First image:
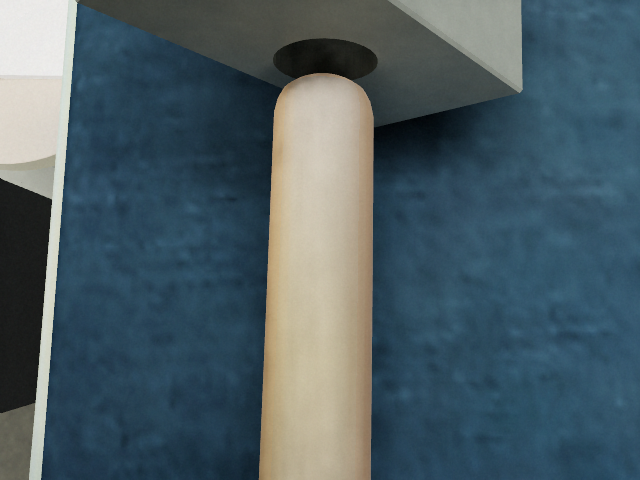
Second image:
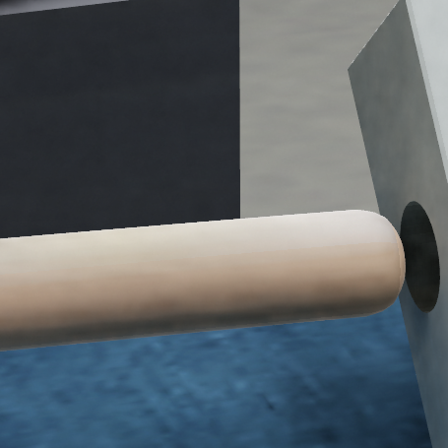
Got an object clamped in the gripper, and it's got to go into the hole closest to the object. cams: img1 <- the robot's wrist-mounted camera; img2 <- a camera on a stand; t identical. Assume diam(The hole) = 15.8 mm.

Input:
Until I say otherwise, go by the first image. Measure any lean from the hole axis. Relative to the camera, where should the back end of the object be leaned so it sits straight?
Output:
Away from the camera
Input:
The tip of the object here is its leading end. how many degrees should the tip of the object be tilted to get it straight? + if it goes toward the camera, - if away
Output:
+3°
